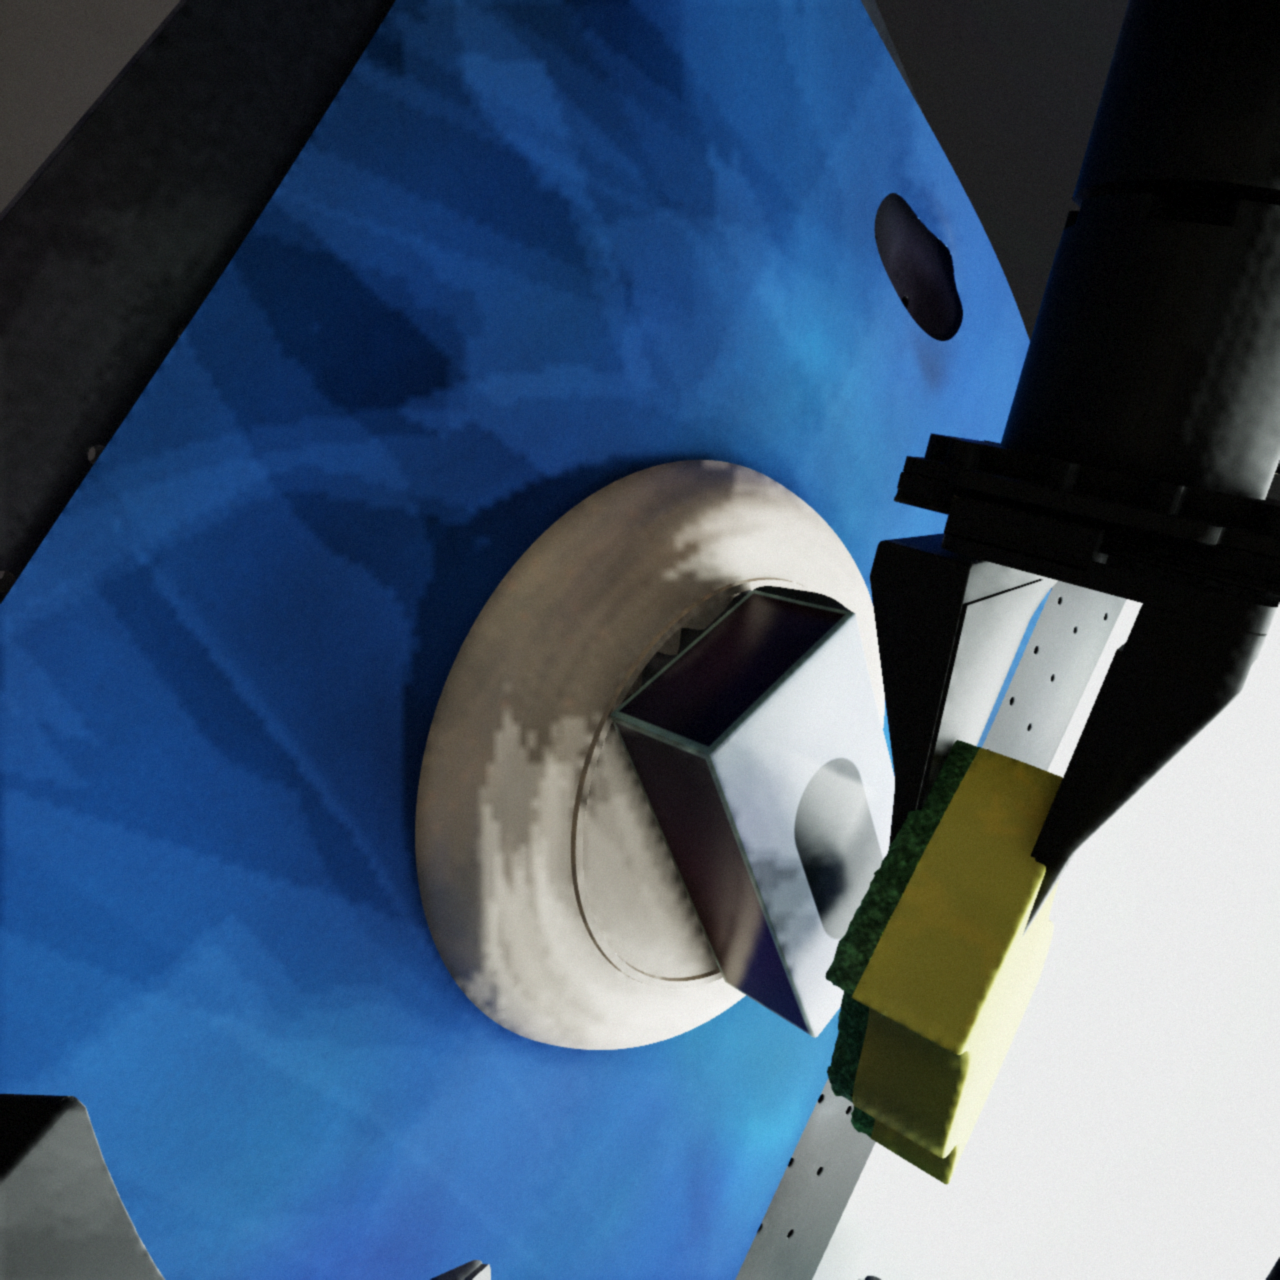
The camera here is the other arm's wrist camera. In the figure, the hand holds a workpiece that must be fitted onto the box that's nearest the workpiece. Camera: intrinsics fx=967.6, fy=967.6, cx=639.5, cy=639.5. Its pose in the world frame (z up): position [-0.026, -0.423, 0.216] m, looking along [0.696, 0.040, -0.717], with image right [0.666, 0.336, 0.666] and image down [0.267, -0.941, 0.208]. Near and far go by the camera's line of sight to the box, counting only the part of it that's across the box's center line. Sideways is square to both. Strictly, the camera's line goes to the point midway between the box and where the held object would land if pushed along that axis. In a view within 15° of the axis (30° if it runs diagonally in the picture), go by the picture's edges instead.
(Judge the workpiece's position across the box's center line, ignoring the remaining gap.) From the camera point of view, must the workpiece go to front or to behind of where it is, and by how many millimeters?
To behind, 5.9 mm
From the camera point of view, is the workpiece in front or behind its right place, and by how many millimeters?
In front, 5.9 mm
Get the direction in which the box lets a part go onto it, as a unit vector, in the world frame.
[0.00, 0.00, -1.00]
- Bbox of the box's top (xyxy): [709, 610, 927, 1041]
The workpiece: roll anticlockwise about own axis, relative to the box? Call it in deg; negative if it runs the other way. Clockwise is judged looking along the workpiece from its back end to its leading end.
7
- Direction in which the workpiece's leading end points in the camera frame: [-0.80, -0.30, 0.51]
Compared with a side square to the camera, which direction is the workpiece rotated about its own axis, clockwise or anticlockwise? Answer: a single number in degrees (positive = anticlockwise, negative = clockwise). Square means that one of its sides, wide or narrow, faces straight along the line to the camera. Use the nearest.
-22
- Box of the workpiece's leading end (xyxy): [821, 739, 953, 1118]
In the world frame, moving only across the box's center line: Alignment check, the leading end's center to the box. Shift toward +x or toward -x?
+x
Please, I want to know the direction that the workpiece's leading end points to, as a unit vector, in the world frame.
[-0.26, 0.04, -0.96]
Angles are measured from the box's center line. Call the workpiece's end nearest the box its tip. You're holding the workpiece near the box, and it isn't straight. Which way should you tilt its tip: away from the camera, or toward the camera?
away
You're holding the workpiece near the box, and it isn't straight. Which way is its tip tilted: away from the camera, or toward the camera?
toward
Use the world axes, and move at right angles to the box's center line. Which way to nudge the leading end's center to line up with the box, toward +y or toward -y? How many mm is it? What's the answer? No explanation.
17.3 mm +y
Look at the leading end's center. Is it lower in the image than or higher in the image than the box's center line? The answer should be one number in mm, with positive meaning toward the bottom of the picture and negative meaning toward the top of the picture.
18.2
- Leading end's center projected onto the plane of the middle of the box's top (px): (799, 893)
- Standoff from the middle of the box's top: 30.2 mm
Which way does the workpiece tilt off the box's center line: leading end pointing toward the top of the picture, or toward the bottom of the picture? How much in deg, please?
0 deg
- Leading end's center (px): (893, 940)
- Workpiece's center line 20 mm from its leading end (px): (970, 979)
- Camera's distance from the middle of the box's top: 28.5 cm
